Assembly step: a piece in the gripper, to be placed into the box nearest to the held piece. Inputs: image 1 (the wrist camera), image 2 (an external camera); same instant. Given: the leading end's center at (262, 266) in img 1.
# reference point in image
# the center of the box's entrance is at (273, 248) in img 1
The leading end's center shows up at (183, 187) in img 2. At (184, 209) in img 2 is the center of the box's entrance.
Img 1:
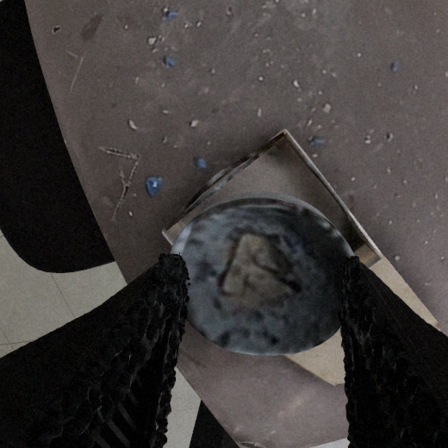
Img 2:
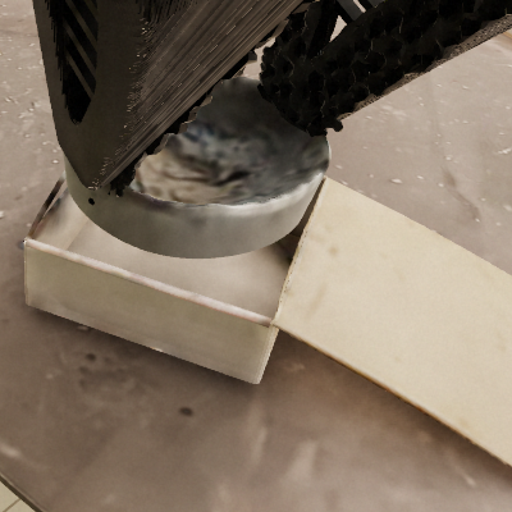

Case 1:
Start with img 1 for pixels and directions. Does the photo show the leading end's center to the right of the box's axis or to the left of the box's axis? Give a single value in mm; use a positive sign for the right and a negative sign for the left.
-3

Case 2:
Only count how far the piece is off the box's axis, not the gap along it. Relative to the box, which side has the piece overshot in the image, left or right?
Left

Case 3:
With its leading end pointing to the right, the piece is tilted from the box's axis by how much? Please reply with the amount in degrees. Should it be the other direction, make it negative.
-1

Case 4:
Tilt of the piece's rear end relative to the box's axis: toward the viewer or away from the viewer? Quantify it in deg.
Away, 1°

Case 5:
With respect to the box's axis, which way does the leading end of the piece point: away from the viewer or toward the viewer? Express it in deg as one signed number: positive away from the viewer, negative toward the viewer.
-1

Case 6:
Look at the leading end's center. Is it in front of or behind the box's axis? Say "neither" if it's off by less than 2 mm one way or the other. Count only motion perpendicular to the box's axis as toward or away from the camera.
Behind

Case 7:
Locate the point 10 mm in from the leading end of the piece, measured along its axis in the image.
(261, 283)

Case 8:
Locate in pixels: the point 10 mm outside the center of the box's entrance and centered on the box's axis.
(272, 262)

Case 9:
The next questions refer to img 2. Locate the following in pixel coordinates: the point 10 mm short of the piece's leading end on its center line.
(191, 146)

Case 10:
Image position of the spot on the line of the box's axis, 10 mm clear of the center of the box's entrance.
(191, 170)

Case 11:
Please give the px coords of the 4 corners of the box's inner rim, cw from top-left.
(117, 126), (327, 180), (272, 319), (27, 241)

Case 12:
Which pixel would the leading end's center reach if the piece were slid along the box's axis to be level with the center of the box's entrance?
(178, 219)

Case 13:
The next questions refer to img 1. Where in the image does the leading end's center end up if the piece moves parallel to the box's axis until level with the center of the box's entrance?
(264, 255)

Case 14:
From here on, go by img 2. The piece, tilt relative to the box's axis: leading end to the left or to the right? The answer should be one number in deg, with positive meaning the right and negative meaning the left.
-1
